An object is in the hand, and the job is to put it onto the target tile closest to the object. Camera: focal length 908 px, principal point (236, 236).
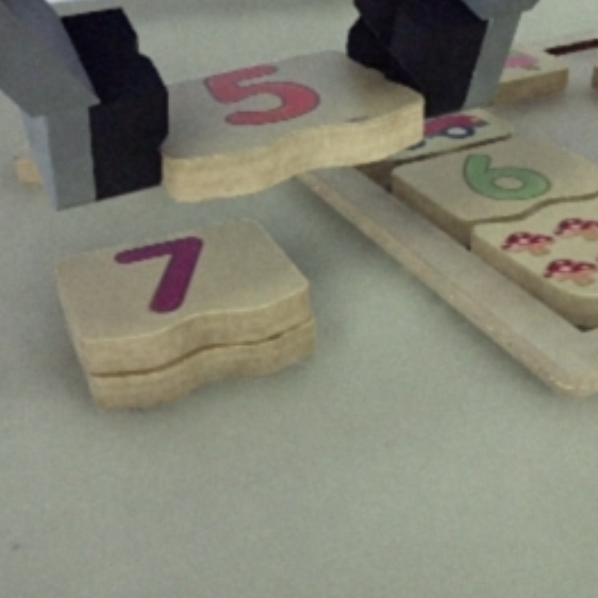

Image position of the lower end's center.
(270, 139)

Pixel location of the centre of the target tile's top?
(178, 275)

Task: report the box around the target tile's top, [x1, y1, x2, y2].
[54, 219, 305, 339]

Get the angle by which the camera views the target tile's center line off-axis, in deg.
60

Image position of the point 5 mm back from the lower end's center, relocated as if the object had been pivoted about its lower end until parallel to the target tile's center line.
(268, 104)

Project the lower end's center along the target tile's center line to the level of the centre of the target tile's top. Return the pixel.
(278, 291)

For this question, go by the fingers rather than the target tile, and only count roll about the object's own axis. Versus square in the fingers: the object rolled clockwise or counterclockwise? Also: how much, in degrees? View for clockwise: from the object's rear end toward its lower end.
0°

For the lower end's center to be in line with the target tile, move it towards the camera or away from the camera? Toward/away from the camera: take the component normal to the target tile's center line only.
Away

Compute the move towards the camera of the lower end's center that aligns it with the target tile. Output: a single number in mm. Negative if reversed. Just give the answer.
-7

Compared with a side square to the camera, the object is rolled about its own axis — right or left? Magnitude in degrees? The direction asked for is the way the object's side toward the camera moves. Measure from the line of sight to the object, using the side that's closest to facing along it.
23° right

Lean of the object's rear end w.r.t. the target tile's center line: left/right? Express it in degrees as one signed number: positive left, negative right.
1

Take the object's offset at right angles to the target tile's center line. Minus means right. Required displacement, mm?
15 mm

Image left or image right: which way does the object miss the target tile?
Image right

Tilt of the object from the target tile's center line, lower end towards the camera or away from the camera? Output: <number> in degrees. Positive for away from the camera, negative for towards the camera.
1

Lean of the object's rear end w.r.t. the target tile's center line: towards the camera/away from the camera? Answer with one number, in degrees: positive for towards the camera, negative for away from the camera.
1

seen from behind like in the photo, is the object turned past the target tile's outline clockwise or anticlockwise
anticlockwise

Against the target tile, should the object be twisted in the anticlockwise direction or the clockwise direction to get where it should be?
clockwise
